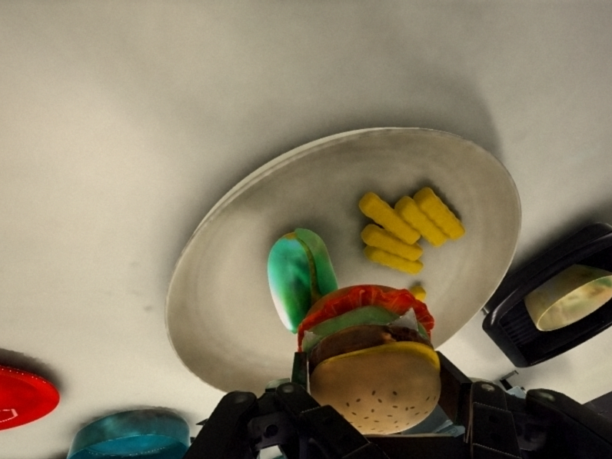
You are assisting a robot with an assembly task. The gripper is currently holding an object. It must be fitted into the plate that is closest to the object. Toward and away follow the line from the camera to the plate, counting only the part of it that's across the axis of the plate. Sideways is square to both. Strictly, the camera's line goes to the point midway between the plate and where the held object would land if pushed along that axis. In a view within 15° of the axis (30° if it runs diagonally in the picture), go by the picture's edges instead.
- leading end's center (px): (359, 320)
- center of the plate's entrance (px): (353, 317)
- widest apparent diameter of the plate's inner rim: 372 px
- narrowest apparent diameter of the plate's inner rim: 233 px
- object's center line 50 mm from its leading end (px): (372, 399)
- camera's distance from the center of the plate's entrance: 21.3 cm
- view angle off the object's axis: 54 degrees
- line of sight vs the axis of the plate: 55 degrees
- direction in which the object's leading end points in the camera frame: [-0.01, -0.75, 0.66]
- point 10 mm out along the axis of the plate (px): (358, 328)
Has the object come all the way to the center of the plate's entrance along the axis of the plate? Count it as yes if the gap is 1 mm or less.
no
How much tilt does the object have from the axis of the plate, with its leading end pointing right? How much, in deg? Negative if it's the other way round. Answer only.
+14
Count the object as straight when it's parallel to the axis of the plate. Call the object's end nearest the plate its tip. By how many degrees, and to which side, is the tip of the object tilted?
14° to the right
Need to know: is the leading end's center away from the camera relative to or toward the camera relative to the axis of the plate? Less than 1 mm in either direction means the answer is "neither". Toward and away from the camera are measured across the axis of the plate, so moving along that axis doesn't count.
toward
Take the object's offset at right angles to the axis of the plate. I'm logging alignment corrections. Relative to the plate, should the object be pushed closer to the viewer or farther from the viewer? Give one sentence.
It should be pushed farther from the viewer.
